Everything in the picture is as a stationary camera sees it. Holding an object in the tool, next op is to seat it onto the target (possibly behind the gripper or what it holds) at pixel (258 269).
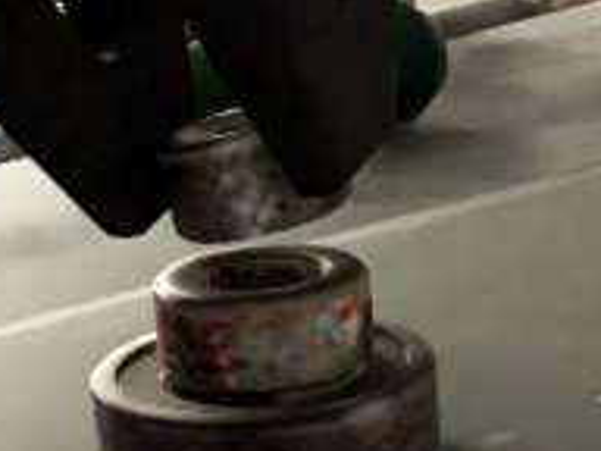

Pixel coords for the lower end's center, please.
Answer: x=265, y=218
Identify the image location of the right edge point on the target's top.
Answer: x=369, y=261
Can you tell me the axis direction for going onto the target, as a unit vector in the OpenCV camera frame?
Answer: [0.13, 0.96, 0.24]
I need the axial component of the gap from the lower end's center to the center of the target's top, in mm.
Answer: 4 mm
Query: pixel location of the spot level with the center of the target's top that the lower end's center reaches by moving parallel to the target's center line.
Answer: x=269, y=263
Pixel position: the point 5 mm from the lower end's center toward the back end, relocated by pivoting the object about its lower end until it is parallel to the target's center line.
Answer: x=260, y=162
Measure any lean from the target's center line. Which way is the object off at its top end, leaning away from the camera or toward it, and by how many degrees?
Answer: Away from the camera, 2°
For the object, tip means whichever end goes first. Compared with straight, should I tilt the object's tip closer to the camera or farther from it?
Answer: Farther from the camera.
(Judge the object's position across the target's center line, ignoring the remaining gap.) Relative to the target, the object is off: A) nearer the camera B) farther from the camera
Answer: B
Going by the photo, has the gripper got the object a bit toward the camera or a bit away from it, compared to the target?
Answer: A bit away from the camera, 2 mm.
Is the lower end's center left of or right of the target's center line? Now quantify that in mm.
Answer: right, 1 mm
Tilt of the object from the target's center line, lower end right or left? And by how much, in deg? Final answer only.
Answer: right, 9°
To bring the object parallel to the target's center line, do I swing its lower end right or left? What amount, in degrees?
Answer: left, 9°
